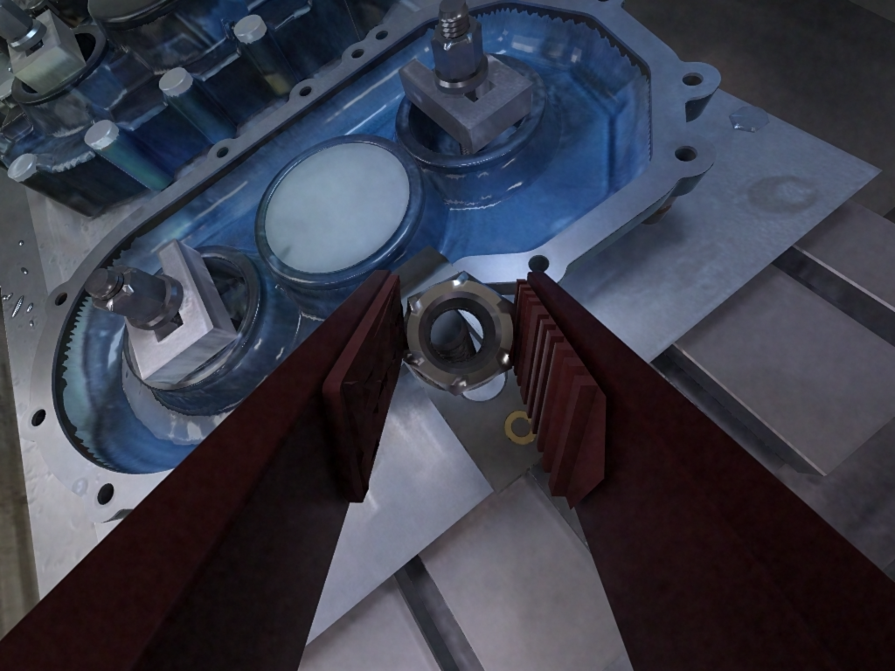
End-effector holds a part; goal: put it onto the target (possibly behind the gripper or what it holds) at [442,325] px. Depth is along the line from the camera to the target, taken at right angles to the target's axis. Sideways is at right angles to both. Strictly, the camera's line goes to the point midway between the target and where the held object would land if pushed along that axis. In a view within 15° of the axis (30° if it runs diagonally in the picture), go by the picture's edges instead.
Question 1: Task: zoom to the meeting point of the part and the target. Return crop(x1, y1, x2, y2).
crop(360, 230, 560, 430)
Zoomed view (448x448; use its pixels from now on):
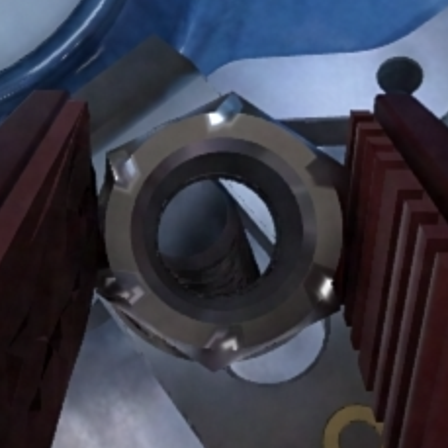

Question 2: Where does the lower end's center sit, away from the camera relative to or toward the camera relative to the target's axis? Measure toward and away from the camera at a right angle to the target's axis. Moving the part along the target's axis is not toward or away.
Toward

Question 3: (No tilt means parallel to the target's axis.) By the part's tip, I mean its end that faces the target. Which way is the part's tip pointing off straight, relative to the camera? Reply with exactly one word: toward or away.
away

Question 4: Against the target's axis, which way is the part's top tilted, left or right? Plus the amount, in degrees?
Right, 1.3 degrees

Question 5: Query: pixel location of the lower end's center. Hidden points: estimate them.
(216, 237)

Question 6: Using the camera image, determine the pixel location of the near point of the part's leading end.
(276, 345)

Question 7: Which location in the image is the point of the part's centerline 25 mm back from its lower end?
(223, 230)

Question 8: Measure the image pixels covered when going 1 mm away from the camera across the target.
6.5

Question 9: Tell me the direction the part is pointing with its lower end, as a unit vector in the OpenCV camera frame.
[0.00, 0.03, 1.00]

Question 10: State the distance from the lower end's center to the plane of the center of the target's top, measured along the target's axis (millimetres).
5.6 mm

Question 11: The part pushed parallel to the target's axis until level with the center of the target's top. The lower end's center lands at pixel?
(222, 249)
